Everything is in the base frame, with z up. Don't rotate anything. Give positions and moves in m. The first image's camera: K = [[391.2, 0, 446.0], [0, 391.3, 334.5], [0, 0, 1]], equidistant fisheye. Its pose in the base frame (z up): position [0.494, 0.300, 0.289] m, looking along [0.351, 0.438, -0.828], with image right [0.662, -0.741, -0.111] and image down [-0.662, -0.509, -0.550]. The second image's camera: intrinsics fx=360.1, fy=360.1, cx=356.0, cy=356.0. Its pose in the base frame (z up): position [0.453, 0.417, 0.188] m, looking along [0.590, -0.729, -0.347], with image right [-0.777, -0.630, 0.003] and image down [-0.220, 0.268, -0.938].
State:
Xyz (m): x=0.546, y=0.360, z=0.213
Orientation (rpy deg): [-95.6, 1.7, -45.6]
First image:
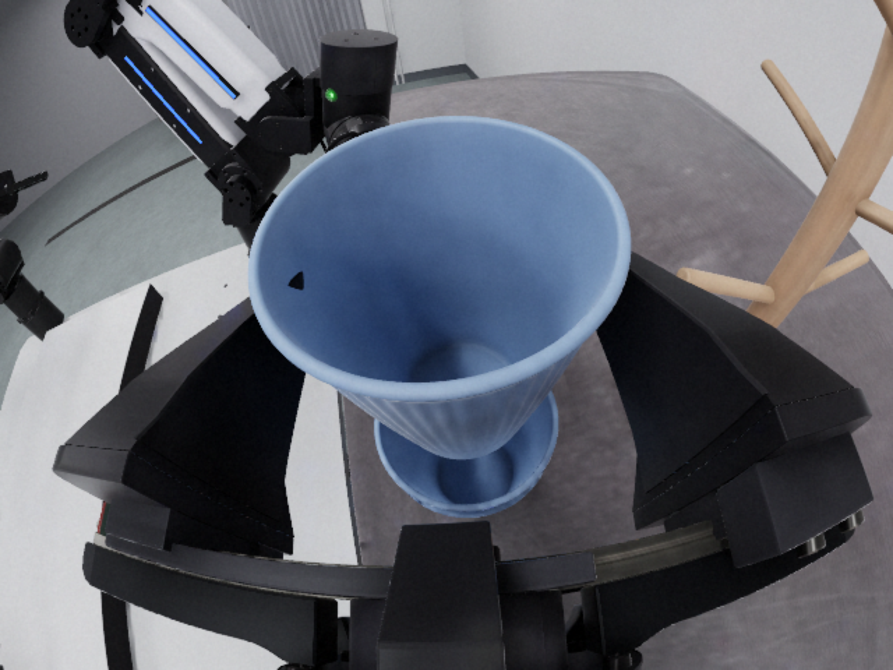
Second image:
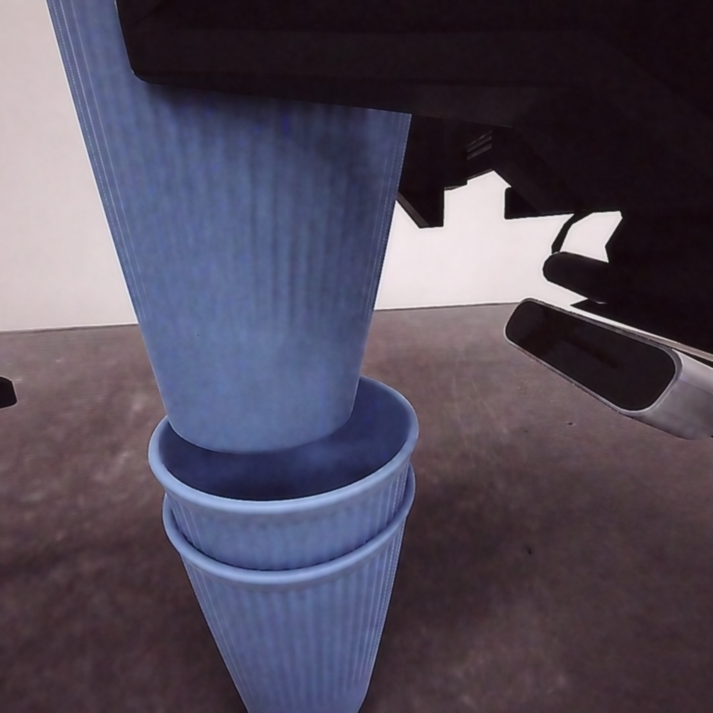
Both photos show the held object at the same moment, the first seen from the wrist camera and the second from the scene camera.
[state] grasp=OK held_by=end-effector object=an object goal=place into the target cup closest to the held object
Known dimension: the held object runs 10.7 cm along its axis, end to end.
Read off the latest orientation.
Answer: [-95.6, 1.7, -45.6]
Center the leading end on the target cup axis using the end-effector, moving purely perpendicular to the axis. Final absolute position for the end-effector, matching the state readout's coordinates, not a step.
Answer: x=0.541, y=0.354, z=0.213
